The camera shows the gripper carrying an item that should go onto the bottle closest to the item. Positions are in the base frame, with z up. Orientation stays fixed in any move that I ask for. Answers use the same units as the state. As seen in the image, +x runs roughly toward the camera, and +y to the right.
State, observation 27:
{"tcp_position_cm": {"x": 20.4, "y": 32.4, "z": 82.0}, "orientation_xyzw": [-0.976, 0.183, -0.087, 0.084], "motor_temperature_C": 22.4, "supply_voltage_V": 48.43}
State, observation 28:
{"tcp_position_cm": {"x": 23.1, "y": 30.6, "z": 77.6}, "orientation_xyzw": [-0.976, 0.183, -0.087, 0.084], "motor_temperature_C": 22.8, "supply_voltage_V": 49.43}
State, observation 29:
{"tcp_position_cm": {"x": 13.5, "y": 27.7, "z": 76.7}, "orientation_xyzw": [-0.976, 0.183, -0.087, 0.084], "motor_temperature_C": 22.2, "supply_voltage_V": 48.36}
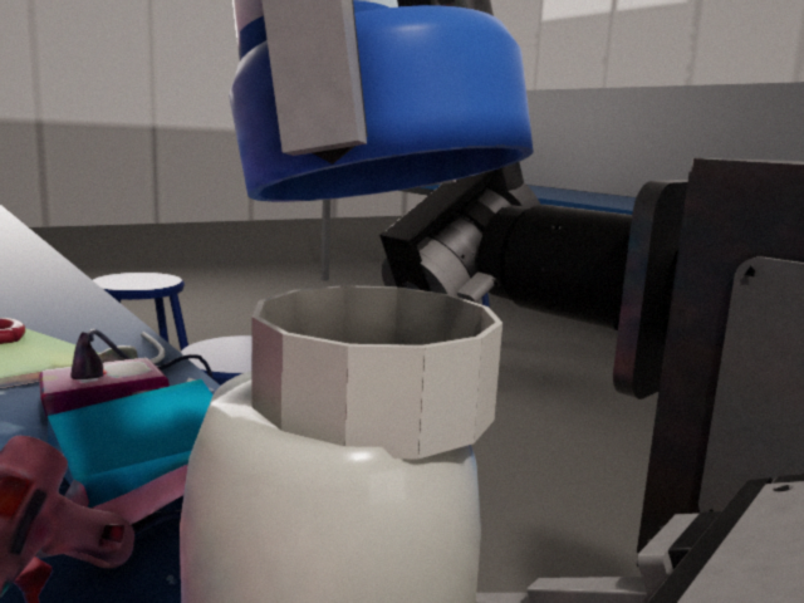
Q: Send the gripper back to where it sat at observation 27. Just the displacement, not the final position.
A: {"x": 6.9, "y": 4.7, "z": 5.3}
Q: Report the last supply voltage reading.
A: 48.36 V
